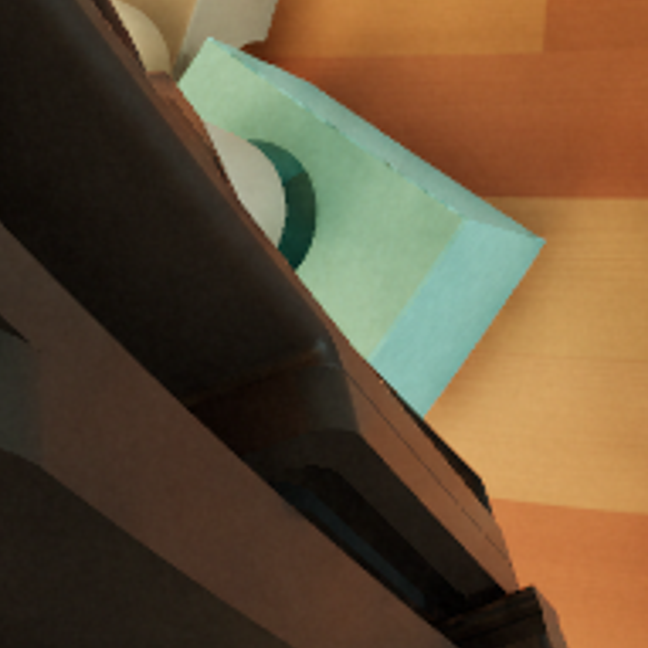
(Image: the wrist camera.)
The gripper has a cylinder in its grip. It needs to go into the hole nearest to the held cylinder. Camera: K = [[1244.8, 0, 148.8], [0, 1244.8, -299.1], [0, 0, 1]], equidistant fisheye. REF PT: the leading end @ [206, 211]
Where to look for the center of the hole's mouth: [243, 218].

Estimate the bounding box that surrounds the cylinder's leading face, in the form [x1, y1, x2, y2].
[129, 132, 286, 291]

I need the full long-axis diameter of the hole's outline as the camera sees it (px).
162

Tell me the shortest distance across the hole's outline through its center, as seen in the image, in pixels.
138

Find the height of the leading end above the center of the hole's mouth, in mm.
8

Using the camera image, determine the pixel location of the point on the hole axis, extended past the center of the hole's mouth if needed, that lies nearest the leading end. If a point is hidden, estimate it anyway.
[220, 212]

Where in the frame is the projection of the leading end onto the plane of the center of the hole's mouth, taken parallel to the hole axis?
[230, 217]

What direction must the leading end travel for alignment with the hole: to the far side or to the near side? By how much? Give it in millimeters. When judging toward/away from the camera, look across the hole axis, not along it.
3 mm to the near side

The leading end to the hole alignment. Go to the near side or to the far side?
near side

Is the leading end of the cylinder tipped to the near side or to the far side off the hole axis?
far side

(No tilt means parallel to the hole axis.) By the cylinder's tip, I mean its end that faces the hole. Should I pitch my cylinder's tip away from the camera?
No.

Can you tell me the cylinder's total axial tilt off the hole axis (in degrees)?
15
